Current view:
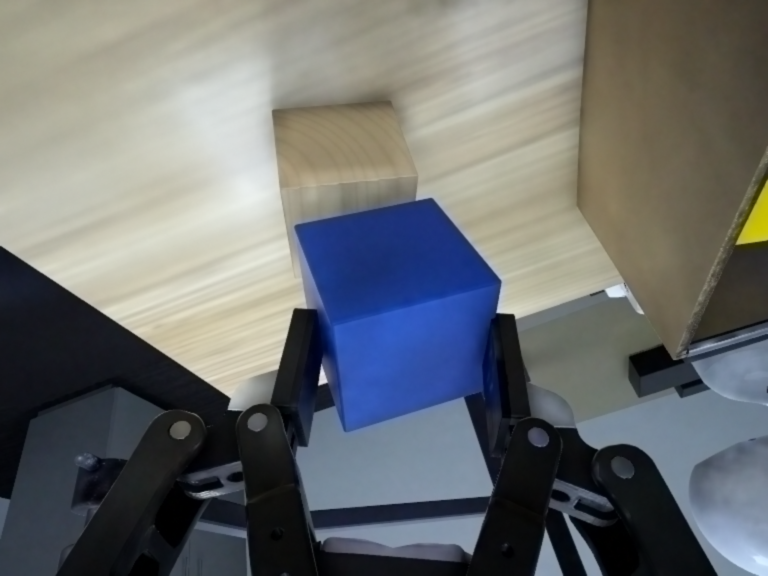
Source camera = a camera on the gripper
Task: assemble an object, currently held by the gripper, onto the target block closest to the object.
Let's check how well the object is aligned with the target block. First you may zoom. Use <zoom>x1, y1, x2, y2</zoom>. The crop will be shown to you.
<zoom>130, 150, 480, 500</zoom>
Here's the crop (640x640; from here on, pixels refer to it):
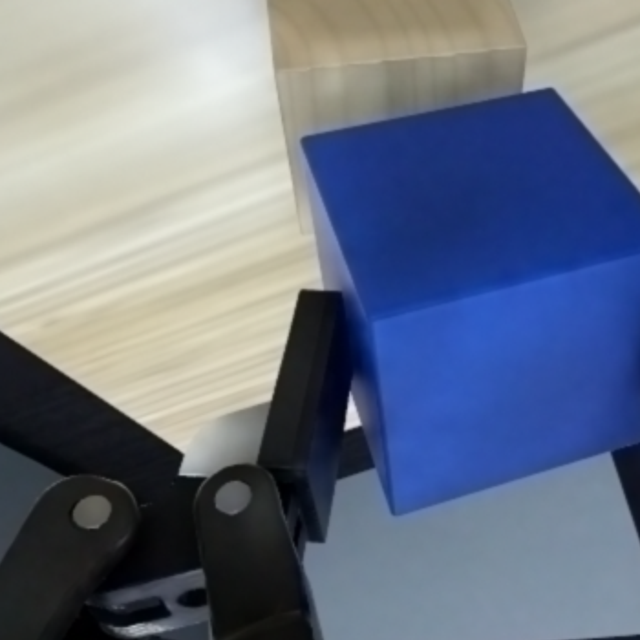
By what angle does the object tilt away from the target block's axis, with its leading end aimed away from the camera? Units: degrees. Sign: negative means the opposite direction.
11
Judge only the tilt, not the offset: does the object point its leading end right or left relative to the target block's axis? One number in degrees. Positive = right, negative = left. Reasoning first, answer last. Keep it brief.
Leading end at (435, 214)
50 mm back along its center line: (525, 385)
If it were straight, that would be at (485, 427)
The difference has a component of 47.7 px right
At about 5.8 px/mm, that's 47.7 / 5.8 = 8.2 mm
Its back end leans asin(8.2 / 50) = 9° that way, so its leading end points left
=> -9
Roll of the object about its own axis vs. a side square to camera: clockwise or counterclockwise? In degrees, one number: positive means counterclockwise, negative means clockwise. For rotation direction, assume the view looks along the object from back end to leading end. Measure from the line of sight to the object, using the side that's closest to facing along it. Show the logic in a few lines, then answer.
Across its leading end, its midline runs from (315, 241) to (548, 188)
Square to the camera, that would run from (327, 271) to (543, 157)
So it's rolled about 19° clockwise
=> -19
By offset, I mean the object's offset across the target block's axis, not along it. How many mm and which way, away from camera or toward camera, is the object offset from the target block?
0.9 mm away from the camera.
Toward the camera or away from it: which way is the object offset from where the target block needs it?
Away
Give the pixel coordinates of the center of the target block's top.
(405, 149)
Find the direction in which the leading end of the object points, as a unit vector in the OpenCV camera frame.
[-0.33, -0.61, 0.72]
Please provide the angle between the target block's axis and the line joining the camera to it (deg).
46
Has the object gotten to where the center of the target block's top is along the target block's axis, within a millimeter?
No
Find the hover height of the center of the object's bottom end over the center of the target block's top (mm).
19.1
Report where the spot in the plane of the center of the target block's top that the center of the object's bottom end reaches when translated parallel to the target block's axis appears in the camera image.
(420, 149)
